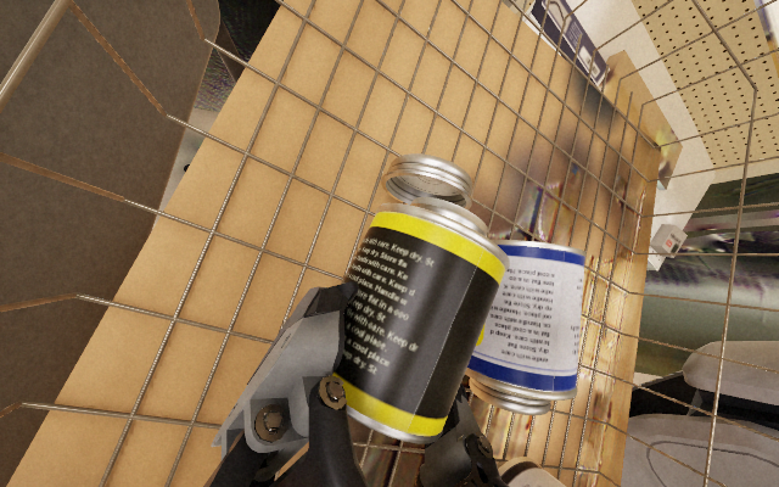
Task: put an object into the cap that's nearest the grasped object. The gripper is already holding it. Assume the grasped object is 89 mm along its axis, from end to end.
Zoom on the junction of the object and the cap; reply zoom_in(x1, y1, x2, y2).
zoom_in(290, 70, 650, 430)
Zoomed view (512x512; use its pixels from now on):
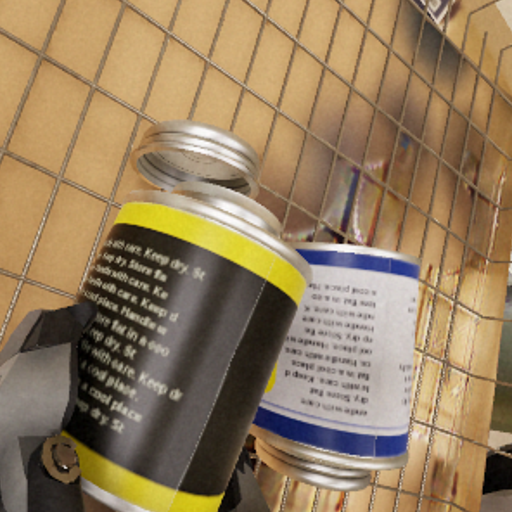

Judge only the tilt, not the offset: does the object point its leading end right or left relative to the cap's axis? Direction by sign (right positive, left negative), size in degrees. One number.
8

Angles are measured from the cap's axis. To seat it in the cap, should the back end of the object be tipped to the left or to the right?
right

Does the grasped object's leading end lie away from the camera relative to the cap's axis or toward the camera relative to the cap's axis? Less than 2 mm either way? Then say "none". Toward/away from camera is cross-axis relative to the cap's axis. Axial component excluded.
toward

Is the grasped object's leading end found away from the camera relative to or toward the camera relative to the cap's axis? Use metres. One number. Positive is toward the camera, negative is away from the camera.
0.0037

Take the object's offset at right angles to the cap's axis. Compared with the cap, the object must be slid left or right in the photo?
Left

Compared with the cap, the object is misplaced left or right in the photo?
Right

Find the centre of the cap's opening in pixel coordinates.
(192, 179)

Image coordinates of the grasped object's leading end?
(225, 211)

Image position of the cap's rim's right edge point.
(250, 194)

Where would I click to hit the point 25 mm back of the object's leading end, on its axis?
(196, 275)

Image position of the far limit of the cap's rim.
(189, 198)

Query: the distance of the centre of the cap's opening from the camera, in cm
14.7 cm

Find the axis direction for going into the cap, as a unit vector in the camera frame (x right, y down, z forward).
[0.29, -0.94, 0.16]

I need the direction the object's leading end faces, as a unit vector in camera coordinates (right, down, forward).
[0.43, -0.89, 0.16]

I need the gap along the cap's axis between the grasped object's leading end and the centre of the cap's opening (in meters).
0.0097

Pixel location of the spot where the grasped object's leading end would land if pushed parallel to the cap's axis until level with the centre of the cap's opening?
(232, 186)
